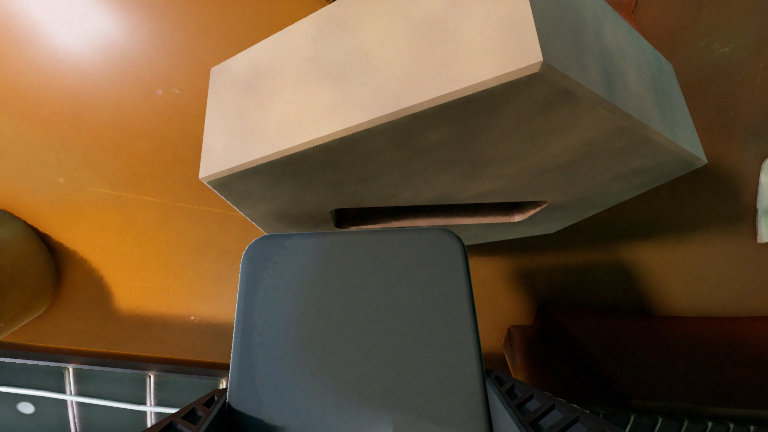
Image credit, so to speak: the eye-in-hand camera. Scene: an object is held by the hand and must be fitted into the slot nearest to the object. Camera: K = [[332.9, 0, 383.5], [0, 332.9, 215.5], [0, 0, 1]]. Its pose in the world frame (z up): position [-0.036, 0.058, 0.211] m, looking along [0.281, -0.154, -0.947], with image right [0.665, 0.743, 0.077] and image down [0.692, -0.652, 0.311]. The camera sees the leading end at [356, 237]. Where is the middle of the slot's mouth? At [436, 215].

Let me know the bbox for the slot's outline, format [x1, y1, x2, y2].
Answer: [328, 200, 555, 229]

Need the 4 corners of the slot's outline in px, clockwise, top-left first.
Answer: [328, 208], [555, 200], [520, 221], [335, 229]

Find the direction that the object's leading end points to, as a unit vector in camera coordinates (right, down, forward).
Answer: [-0.05, -0.93, 0.36]

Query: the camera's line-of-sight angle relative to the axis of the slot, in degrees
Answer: 74

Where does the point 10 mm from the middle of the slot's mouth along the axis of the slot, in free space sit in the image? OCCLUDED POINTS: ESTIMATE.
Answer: [439, 246]

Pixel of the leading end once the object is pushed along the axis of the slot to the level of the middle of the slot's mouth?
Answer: [355, 215]

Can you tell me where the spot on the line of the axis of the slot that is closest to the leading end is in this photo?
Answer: [438, 236]

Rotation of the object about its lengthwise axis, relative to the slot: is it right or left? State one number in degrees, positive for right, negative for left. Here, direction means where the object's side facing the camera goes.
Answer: -1

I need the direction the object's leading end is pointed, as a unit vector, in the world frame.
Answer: [-0.58, 0.51, -0.63]

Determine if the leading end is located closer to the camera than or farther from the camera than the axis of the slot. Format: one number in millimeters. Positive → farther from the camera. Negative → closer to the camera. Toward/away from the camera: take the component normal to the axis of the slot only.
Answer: -6.6

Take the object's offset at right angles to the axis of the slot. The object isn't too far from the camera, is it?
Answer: No, it isn't.

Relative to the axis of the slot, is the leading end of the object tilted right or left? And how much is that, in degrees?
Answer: 0°

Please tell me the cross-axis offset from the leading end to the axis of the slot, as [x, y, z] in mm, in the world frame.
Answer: [18.5, 18.0, -3.1]

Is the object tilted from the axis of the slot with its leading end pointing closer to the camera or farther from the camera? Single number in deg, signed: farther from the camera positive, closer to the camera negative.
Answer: 4

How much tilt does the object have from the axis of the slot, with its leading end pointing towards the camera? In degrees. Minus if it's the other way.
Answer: -4

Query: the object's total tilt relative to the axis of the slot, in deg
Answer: 4
